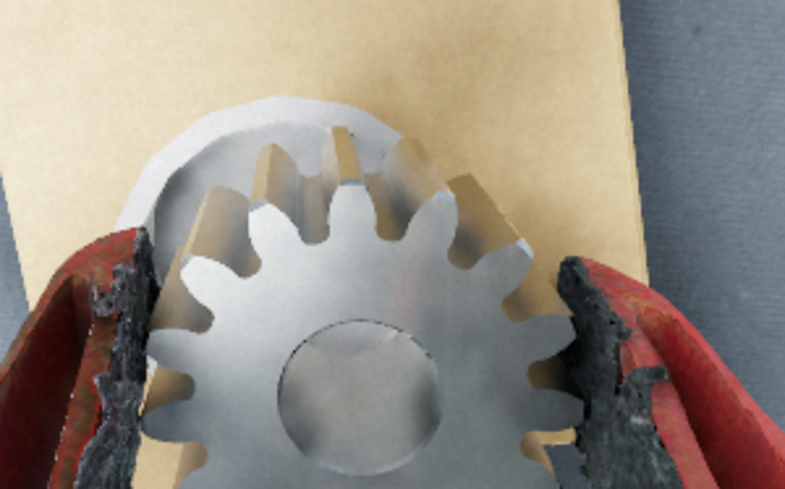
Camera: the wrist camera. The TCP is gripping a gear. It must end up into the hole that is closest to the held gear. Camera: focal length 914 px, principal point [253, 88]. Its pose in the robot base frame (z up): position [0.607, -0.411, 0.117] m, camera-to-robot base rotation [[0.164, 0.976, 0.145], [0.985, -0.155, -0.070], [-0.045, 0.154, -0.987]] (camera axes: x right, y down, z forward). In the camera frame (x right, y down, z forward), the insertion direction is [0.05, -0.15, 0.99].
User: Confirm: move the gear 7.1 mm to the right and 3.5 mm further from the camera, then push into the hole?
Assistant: No. That move goes the wrong way. Shift the gear 7.1 mm to the left and 3.5 mm further from the camera. Then guide it straight in.
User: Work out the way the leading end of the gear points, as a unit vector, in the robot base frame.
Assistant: [0.00, 0.00, -1.00]
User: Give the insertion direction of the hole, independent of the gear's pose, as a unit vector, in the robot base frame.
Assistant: [0.00, 0.00, -1.00]
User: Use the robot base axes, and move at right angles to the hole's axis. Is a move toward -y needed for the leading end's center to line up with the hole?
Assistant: yes
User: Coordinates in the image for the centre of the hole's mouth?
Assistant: [290, 273]
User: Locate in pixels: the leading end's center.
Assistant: [346, 297]
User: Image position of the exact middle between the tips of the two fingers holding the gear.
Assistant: [352, 294]
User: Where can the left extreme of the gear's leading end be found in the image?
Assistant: [172, 305]
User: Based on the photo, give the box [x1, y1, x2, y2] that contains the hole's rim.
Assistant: [137, 121, 444, 416]
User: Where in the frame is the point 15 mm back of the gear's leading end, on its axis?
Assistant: [353, 351]
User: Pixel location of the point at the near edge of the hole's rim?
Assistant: [280, 121]
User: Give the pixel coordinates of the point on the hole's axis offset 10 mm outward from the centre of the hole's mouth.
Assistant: [289, 300]
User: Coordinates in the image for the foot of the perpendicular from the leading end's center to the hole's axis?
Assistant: [289, 327]
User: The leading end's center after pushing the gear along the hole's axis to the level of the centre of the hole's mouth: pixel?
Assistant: [339, 247]
